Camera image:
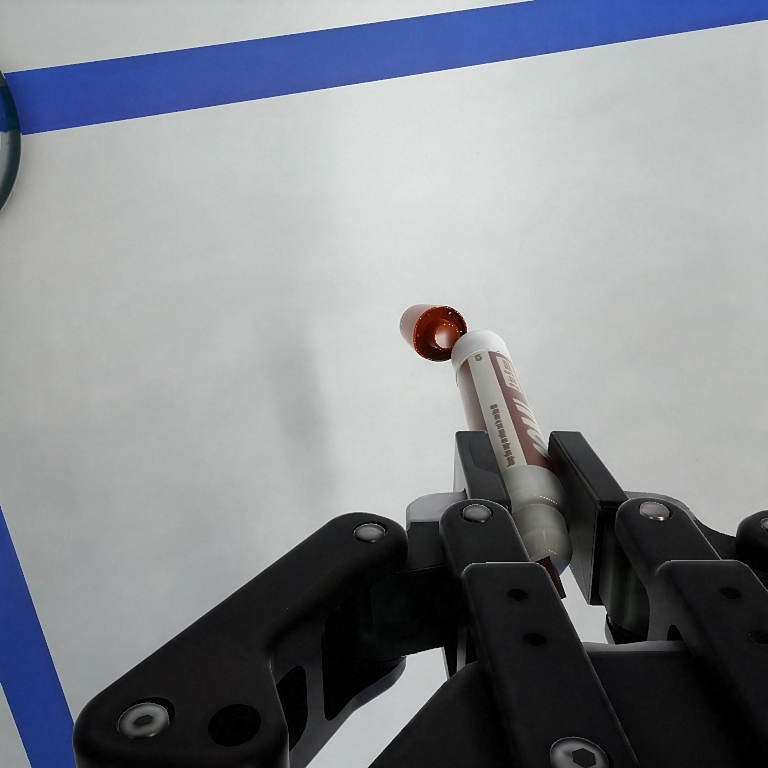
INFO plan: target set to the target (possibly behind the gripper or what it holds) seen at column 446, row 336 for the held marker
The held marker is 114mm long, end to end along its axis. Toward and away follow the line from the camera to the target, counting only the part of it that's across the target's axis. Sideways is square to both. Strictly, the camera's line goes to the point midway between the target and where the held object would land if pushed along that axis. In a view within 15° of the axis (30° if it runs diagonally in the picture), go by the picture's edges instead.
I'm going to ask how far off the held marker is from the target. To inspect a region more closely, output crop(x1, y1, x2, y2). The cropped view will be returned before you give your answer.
crop(420, 250, 580, 410)
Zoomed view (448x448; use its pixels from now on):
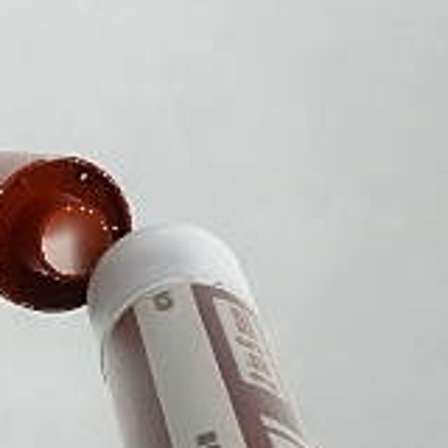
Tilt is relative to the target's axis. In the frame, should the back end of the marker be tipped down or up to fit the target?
up
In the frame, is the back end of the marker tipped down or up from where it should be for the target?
down
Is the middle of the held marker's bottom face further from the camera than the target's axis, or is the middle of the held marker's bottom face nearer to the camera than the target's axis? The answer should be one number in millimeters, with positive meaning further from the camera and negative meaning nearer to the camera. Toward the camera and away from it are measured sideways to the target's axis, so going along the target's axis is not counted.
11
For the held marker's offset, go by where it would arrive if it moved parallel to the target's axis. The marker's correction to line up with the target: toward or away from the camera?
Toward
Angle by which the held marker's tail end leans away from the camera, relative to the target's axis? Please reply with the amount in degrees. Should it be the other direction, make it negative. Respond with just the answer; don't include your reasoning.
-8
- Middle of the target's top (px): (74,242)
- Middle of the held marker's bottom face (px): (165,295)
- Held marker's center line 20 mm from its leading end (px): (188,369)
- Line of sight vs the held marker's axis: 24°
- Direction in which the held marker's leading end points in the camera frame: [-0.01, -0.42, 0.91]
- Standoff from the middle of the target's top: 3 mm
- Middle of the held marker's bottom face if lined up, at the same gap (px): (85,246)
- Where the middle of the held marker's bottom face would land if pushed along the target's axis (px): (153,290)
